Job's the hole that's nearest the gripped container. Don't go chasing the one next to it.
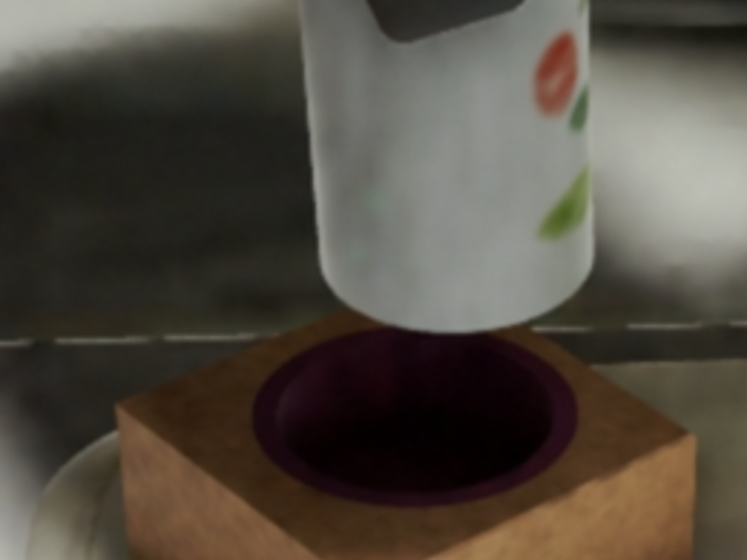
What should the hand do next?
Tilt the gripped container's rear end 2.2° further from the camera, pivoting on its bottom. Shift the gripped container 6.9 mm to the left and 2.4 mm further from the camera. Then guide it straight in.
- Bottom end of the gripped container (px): (457, 256)
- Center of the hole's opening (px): (416, 413)
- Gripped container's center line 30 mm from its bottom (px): (448, 85)
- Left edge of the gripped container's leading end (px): (320, 260)
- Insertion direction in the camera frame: [-0.07, 0.79, 0.61]
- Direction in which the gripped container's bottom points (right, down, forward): [-0.04, 0.77, 0.64]
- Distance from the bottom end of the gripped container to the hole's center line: 7.3 mm
